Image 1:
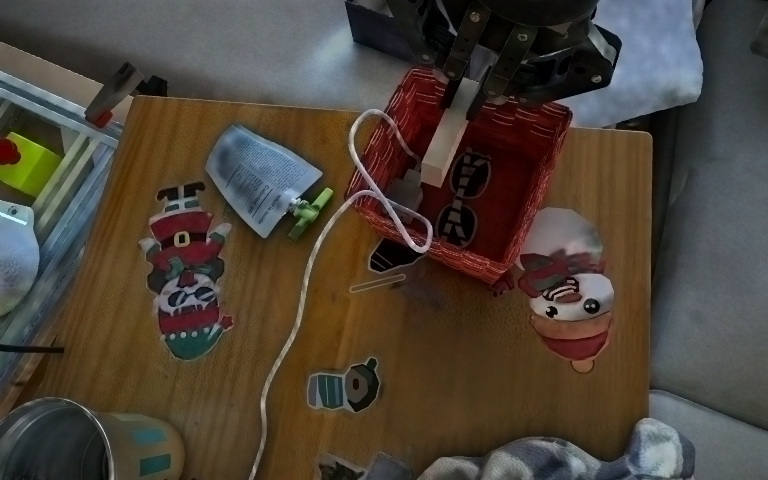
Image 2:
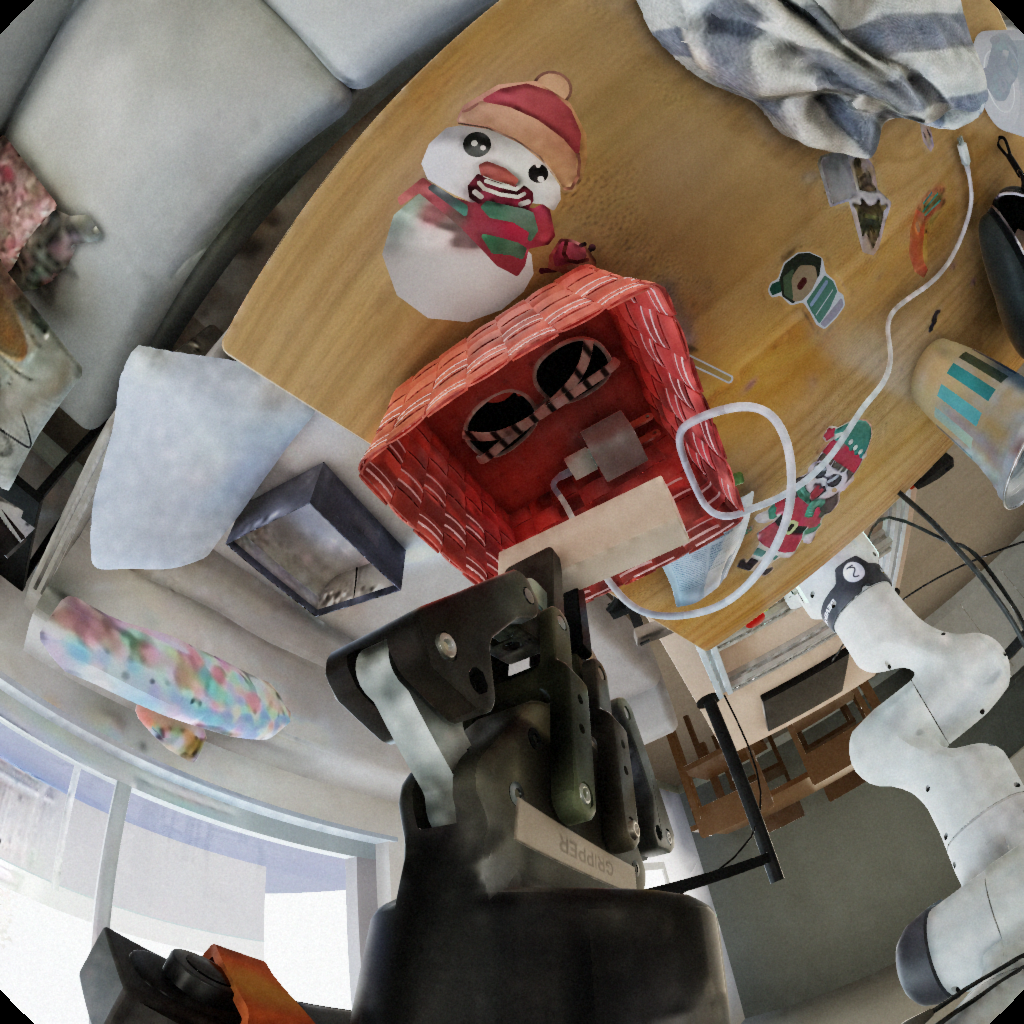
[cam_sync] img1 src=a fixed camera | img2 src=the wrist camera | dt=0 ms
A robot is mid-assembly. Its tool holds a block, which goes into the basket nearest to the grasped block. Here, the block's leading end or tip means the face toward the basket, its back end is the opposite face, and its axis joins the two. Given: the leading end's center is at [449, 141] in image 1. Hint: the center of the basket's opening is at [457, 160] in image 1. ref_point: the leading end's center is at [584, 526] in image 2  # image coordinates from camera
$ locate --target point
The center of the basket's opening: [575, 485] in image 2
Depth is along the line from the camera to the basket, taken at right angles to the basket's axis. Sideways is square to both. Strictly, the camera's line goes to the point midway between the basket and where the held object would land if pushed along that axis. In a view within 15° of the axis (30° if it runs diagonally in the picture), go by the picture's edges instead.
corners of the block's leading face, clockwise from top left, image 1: [457, 98], [476, 104], [440, 188], [420, 181]
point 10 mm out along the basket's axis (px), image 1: [457, 154]
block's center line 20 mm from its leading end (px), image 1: [451, 125]
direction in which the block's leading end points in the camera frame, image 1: [0.04, 0.39, 0.92]
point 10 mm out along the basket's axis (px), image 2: [580, 500]
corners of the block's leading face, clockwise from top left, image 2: [498, 552], [660, 474], [674, 499], [516, 571]
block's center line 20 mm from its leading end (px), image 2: [590, 562]
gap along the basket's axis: 16.2 mm
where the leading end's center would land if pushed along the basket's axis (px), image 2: [575, 502]
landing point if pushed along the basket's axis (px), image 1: [449, 152]
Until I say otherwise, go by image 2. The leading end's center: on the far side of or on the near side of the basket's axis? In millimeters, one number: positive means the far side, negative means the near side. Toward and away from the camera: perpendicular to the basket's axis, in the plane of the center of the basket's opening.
+8.7
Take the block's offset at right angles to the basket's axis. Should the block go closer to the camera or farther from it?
Closer
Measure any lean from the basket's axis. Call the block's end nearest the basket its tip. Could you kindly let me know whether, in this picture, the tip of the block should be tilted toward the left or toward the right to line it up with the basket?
The tip should be tilted toward the left.
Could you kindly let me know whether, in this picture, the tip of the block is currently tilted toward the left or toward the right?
The tip is tilted toward the right.
